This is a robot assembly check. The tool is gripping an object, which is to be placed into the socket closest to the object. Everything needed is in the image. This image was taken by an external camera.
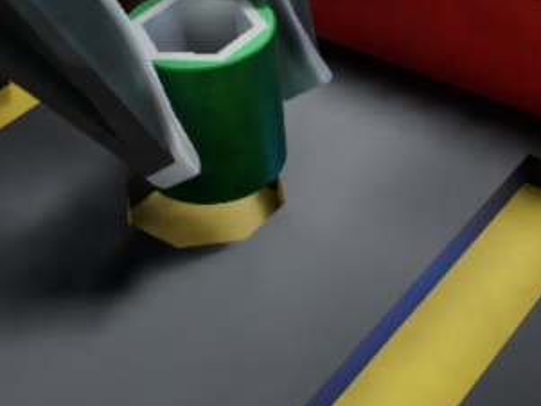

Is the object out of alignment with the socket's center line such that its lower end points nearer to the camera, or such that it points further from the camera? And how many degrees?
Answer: Further, 1°
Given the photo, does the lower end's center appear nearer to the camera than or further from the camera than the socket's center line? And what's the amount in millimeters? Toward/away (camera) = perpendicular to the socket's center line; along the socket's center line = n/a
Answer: Nearer, 2.0 mm
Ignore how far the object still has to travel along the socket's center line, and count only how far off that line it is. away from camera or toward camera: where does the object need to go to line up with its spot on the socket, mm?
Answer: away from camera, 2.0 mm
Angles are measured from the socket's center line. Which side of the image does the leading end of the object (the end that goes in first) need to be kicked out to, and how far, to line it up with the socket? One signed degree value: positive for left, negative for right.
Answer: 2°
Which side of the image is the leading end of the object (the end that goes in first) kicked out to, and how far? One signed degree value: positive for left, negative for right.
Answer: -2°
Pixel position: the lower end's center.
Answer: [214, 158]
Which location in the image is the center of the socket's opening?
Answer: [205, 192]
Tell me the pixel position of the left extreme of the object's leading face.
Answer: [142, 167]
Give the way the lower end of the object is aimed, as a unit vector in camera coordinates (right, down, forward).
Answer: [0.03, 0.80, 0.60]
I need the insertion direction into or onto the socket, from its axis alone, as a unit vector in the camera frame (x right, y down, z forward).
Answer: [0.01, 0.81, 0.59]
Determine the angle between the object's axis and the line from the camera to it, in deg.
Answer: 52°
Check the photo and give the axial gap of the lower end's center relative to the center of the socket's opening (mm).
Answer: 8.1 mm
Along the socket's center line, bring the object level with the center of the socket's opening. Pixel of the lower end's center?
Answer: [218, 198]
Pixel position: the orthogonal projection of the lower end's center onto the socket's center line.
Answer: [200, 151]
